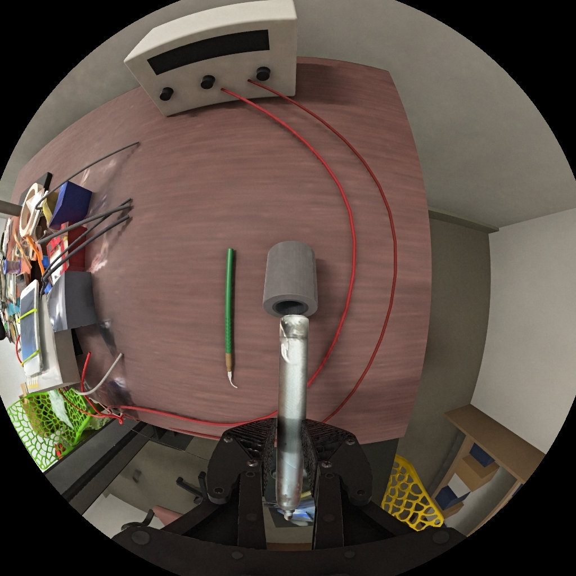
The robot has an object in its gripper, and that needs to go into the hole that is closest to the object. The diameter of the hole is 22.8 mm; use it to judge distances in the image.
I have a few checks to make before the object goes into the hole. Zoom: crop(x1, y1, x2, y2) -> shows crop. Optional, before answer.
crop(220, 260, 350, 390)
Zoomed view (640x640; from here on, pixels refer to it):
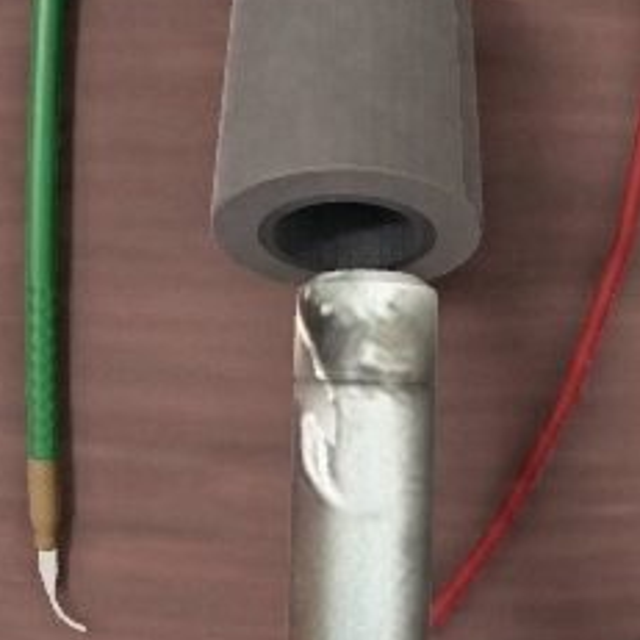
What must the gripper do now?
Swing the object's rear end 17° to the near side, pivoting on its leading end. Shift the object 3.3 mm left and 5.2 mm to the near side. Then slide it straight in.
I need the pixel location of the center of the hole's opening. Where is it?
(346, 237)
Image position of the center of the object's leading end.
(367, 277)
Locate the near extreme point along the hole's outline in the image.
(346, 201)
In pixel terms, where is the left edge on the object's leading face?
(304, 275)
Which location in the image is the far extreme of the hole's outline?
(346, 269)
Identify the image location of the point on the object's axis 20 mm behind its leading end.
(364, 407)
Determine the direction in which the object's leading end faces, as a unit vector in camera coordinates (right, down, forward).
[0.03, -0.96, 0.27]
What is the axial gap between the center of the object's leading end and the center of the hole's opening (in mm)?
4.2
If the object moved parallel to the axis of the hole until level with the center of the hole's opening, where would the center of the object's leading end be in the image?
(368, 252)
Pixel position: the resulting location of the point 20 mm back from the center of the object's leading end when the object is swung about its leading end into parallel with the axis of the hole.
(365, 400)
